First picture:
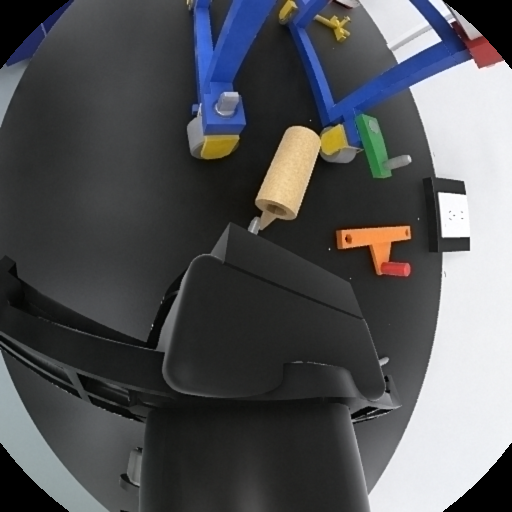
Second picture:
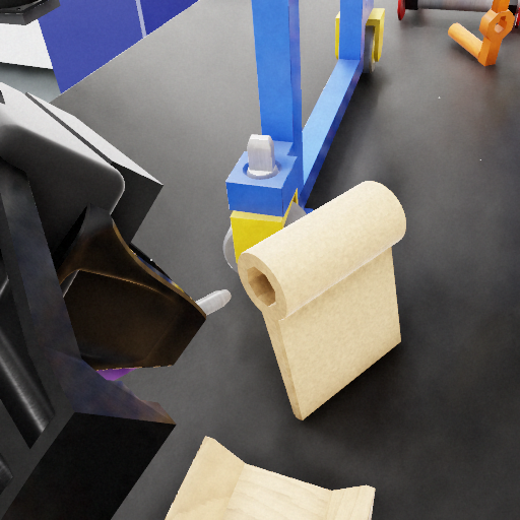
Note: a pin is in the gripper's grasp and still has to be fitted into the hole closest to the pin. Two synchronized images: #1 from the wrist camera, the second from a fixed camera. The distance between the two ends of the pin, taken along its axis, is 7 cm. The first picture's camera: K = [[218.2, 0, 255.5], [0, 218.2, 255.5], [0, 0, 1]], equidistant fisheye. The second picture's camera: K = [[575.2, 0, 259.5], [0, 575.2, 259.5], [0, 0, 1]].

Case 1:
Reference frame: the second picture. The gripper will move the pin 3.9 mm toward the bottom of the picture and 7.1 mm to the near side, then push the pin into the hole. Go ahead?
Not yet. Tilt the pin's back end 3.5° toward the bottom of the picture and 2.4° to the far side, pivoting on its leading end. Then make that move, and guide it straight in.
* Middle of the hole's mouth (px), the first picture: (275, 209)
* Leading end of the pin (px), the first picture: (258, 218)
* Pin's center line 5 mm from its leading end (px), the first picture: (255, 225)
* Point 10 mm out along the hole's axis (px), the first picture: (269, 224)
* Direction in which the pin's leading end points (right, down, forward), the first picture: [0.35, -0.92, 0.19]
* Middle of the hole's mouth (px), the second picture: (261, 286)
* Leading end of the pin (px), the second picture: (228, 294)
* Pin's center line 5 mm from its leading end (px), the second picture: (216, 300)
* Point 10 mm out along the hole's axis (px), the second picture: (238, 300)
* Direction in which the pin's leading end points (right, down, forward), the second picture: [0.78, -0.40, 0.48]
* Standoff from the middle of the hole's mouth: 9.0 mm
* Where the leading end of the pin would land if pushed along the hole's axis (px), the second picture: (248, 281)
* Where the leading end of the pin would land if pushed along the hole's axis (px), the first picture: (263, 205)
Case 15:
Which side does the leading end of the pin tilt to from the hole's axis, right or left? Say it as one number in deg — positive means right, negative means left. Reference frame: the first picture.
-0.3
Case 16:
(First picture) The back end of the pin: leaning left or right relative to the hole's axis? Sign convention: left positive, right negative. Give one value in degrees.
-0.3
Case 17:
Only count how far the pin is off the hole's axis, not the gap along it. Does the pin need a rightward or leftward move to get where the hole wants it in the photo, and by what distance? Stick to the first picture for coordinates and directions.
Rightward, 8.1 mm
